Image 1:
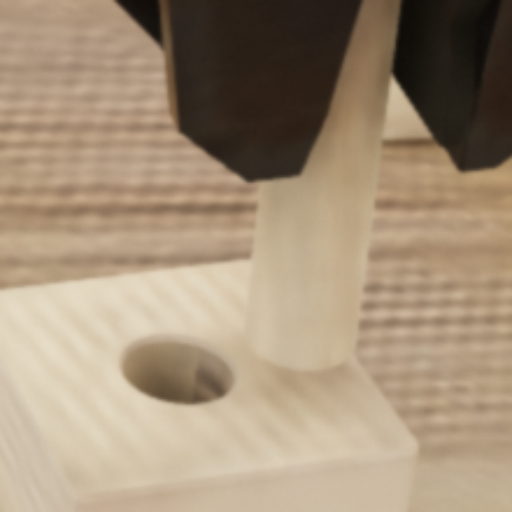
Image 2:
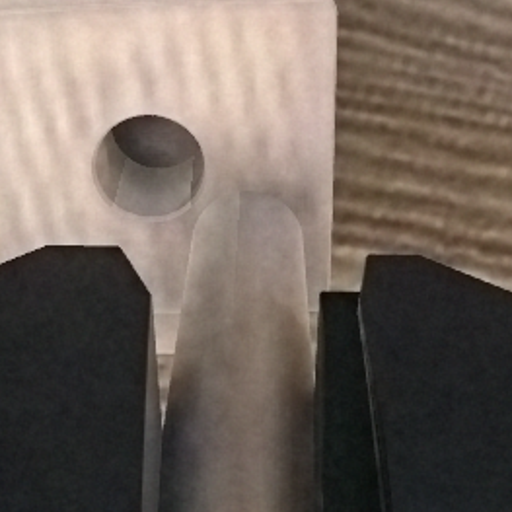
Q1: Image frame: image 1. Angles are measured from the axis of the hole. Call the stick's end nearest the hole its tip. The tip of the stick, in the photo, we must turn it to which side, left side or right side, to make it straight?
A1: left
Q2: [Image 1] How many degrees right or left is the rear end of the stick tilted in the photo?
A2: 2° left.
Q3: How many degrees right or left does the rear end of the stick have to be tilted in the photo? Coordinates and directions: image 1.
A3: 2° right.
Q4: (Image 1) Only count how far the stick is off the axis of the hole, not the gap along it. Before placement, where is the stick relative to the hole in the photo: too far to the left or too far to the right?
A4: It's too far to the right.
